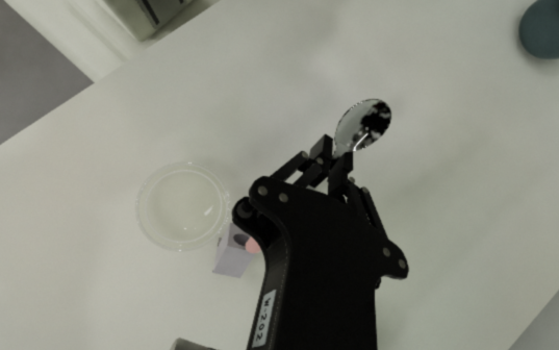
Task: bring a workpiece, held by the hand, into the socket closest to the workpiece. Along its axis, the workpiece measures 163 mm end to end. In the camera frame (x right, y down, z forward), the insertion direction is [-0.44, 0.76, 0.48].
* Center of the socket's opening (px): (242, 239)
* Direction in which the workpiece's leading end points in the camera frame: [-0.53, 0.67, 0.52]
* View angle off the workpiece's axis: 38°
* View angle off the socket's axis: 41°
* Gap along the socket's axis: 2 mm
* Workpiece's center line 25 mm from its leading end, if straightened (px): (261, 232)
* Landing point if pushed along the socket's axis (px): (249, 251)

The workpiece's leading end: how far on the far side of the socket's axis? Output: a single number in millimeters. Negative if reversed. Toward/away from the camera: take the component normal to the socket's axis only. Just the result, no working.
-7

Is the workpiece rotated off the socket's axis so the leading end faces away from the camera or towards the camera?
Away

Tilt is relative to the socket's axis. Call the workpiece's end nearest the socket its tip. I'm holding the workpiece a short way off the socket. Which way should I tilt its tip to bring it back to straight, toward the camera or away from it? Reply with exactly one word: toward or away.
toward
